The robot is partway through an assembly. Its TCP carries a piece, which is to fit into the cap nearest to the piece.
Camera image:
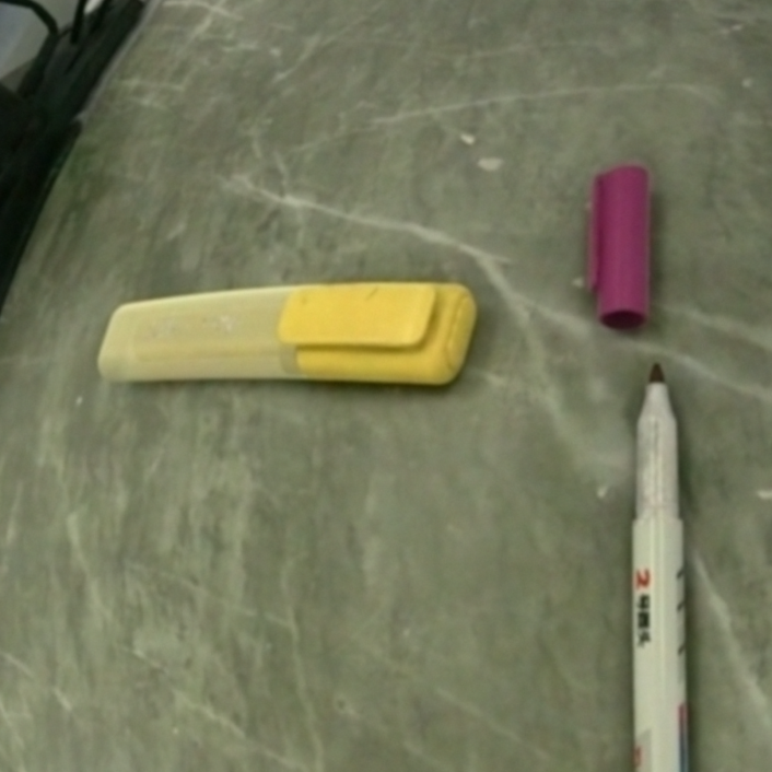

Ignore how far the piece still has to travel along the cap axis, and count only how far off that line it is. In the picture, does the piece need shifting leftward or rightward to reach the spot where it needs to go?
It needs shifting leftward.
